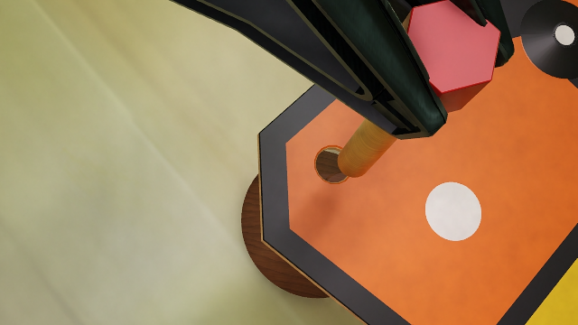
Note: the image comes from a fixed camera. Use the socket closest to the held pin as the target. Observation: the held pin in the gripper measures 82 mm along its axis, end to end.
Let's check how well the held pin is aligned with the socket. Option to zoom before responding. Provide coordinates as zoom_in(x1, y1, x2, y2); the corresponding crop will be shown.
zoom_in(260, 100, 410, 250)
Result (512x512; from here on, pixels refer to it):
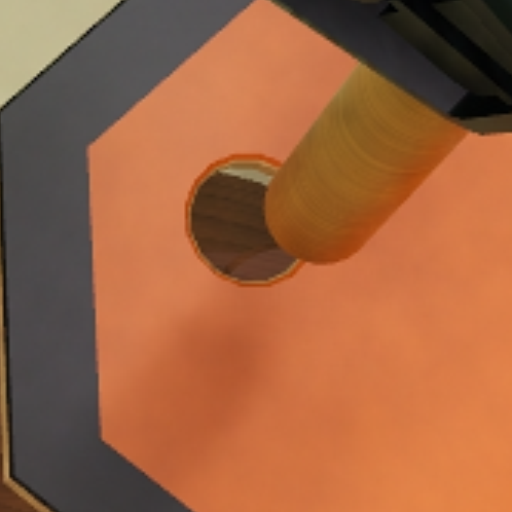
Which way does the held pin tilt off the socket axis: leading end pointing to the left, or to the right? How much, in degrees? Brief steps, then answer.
Leading end at x=315, y=214
30 mm back along its center line: x=409, y=102
If it were straight, that would be at x=447, y=101
The difference has a component of 37.5 px to the left
At about 15.46 px/mm, that's 37.5 / 15.46 = 2.4 mm
Its tail end leans asin(2.4 / 30) = 5° that way, so its leading end points to the right
Final answer: 5° right
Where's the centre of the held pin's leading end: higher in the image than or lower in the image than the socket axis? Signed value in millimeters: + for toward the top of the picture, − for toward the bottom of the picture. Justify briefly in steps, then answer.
Leading end at x=315, y=214, socket at x=251, y=219
Gap along the axis ≈ 20.8 mm
Pushed straight in, it lands at x=242, y=276
Its miss has a component of 57.9 px toward the bottom of the picture
Scale that way ≈ 12.62 px/mm
Offset = 57.9 / 12.62 = 4.6 mm
Final answer: -4.6
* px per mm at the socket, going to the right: 12.5
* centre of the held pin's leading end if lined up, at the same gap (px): x=325, y=152
